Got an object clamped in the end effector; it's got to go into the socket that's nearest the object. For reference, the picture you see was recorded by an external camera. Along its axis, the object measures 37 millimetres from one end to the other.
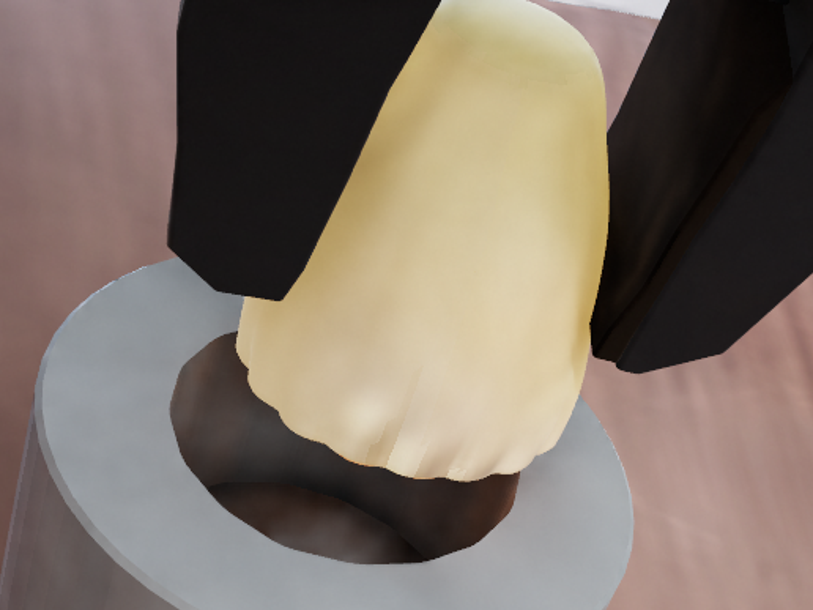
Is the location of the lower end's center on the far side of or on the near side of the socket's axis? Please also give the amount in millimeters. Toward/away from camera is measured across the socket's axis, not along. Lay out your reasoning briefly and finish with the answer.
Lower end at (399, 386), socket at (349, 438)
Gap along the axis ≈ 4.1 mm
Pushed straight in, it lands at (388, 418)
Its miss has a component of 32.1 px to the far side
Scale that way ≈ 6.77 px/mm
Offset = 32.1 / 6.77 = 4.7 mm
Answer: Far side, 4.7 mm
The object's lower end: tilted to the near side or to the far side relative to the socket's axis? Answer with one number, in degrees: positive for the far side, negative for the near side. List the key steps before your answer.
If it were straight, the object would be seen about 52° from end-on
It's seen about 58° from end-on
Its top leans 58 - 52 = 6° to the far side, so its lower end points to the near side
Answer: -6
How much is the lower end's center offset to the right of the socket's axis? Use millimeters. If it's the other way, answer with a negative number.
2.7
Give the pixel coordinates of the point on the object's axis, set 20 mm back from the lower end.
(463, 199)
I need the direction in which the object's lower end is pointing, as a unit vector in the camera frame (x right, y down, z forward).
[-0.32, 0.73, 0.60]
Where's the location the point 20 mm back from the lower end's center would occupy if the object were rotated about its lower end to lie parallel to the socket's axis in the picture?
(463, 211)
